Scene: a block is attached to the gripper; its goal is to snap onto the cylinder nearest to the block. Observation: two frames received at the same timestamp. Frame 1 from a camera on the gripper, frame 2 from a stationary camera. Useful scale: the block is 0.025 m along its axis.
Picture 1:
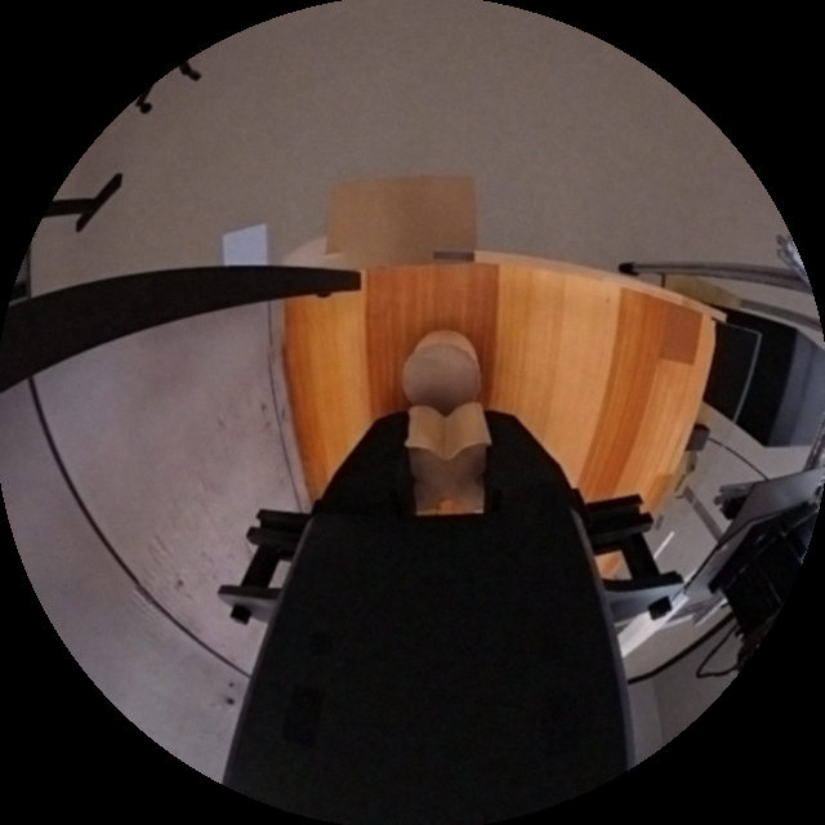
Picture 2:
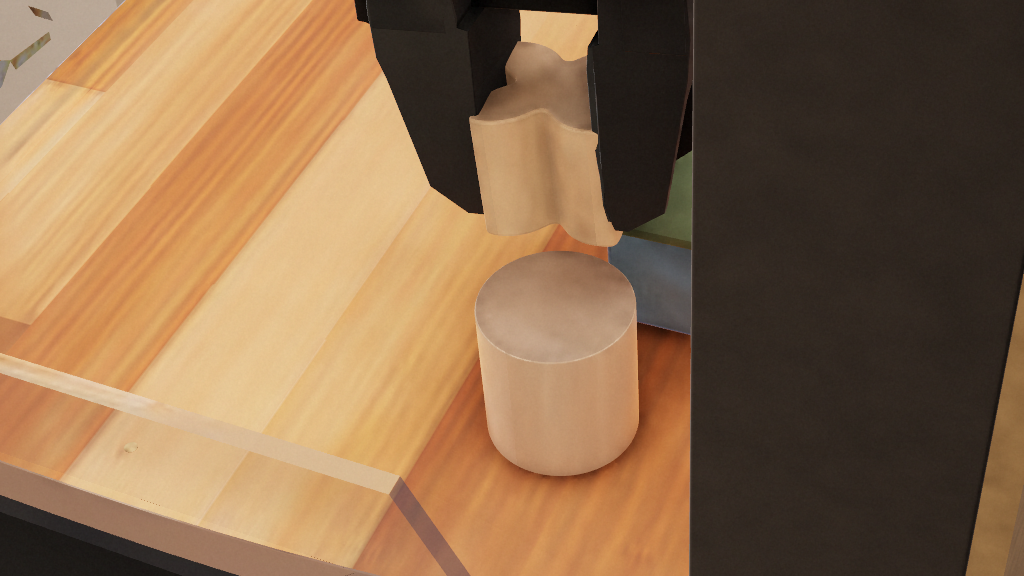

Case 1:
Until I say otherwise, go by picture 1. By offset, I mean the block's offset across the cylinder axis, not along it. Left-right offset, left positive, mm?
-5 mm
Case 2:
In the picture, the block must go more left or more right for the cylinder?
More left
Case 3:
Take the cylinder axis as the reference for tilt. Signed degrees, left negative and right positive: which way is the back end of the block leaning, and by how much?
+3.6°
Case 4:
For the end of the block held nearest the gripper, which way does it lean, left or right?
right
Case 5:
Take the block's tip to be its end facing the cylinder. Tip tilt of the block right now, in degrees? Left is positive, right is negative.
+3.6°
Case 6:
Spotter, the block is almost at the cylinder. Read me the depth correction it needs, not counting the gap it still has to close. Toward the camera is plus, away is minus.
+16 mm
